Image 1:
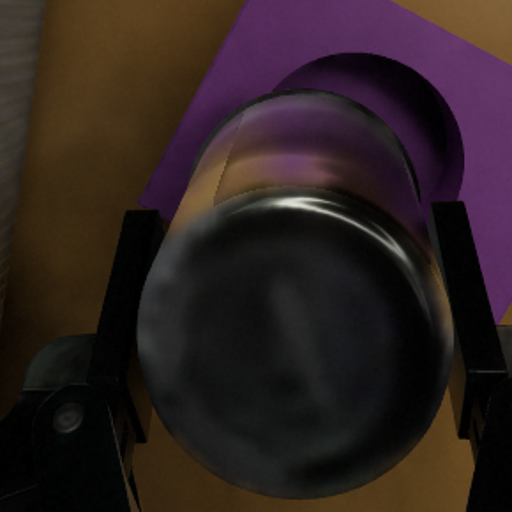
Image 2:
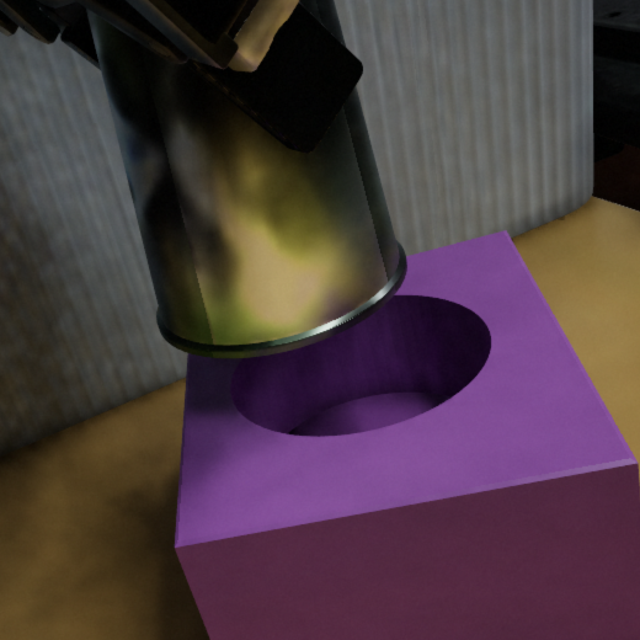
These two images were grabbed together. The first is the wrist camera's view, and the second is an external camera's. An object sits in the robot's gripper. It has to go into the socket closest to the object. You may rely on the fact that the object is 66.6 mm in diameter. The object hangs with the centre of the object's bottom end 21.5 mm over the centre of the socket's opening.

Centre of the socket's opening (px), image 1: [354, 159]
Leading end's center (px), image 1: [302, 204]
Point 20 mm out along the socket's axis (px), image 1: [357, 173]
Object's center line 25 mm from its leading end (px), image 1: [300, 229]
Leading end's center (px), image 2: [277, 289]
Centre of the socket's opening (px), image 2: [354, 360]
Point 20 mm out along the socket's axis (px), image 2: [338, 295]
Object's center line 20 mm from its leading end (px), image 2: [260, 222]
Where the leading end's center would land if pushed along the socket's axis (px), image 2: [295, 356]
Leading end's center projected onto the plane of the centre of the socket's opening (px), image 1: [305, 186]

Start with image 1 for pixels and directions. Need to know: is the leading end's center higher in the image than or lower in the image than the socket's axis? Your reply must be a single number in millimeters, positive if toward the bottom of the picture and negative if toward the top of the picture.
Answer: 8.8

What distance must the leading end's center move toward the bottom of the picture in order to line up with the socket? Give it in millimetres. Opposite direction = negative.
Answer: -8.8

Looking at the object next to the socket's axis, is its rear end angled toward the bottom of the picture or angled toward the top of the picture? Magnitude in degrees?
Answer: 1° up

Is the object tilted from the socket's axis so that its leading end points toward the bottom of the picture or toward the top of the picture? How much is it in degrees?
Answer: 1° down

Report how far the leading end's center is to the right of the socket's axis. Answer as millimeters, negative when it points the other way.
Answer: -15.6

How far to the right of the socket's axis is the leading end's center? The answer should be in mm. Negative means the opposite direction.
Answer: -15.6

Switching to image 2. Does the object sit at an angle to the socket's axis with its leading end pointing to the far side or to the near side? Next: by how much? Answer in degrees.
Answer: 1° to the far side

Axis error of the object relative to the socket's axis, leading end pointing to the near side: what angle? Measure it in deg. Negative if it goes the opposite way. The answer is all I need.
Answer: -1
